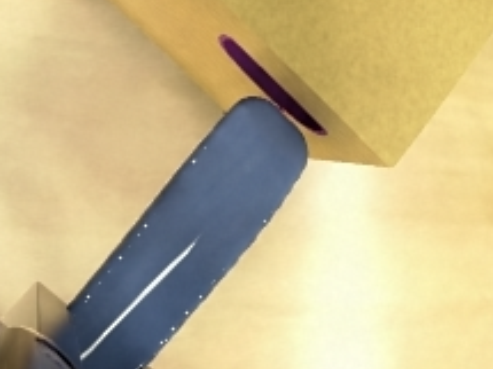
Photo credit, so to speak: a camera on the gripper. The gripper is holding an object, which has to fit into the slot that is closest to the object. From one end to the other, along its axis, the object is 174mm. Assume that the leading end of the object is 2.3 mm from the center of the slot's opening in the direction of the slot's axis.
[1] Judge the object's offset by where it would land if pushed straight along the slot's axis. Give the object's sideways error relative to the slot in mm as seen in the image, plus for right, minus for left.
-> +5.5 mm

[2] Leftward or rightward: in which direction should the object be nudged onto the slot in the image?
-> Leftward

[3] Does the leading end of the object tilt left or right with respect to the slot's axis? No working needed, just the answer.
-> Left

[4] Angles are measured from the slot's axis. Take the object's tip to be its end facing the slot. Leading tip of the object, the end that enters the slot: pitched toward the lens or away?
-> Away

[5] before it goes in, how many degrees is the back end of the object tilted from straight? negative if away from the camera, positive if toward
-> +9°
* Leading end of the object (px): (284, 115)
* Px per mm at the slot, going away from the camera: 1.4
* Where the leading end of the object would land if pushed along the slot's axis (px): (292, 106)
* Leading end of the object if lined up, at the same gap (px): (261, 96)
